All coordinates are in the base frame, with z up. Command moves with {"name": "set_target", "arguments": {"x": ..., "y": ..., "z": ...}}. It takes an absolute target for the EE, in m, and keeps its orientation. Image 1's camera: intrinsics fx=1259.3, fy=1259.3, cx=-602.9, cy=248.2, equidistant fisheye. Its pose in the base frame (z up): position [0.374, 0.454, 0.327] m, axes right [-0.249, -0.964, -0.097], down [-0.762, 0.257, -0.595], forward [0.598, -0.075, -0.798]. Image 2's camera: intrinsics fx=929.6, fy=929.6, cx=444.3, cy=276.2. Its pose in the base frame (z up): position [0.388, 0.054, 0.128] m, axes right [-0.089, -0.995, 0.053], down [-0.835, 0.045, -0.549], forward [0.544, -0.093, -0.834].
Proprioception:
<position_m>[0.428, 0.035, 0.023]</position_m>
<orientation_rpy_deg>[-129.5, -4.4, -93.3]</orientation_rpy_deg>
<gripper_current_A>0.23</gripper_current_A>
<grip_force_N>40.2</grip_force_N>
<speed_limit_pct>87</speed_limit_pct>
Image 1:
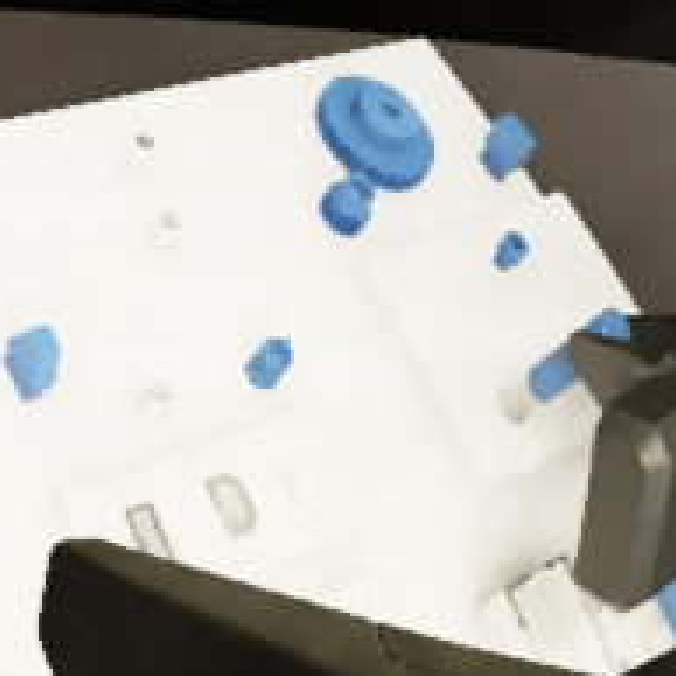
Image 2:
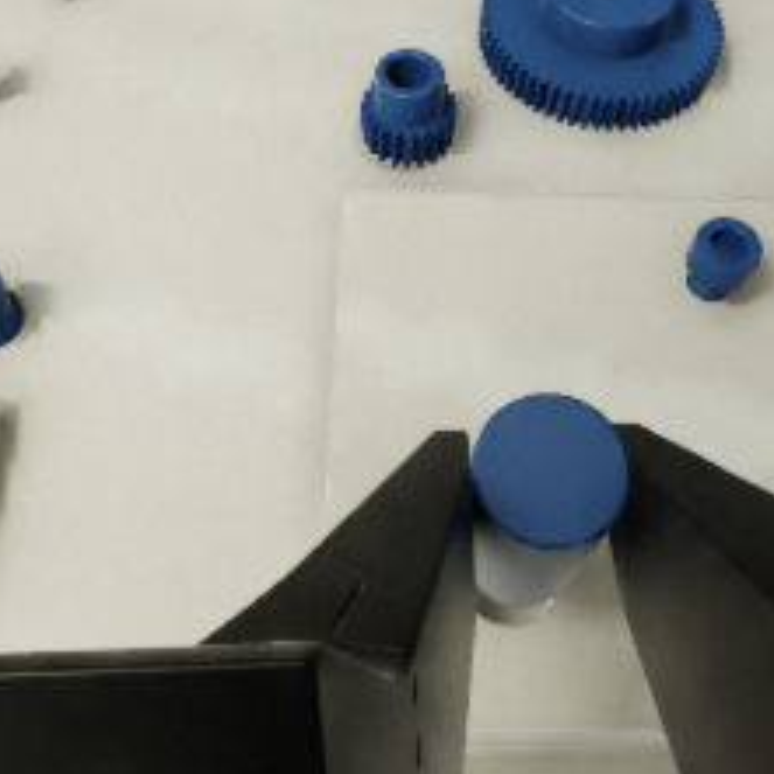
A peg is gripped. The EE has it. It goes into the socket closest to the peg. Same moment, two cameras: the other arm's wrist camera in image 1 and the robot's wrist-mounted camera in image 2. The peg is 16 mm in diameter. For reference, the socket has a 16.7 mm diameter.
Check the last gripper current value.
0.23 A
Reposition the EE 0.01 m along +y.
{"name": "set_target", "arguments": {"x": 0.428, "y": 0.045, "z": 0.023}}
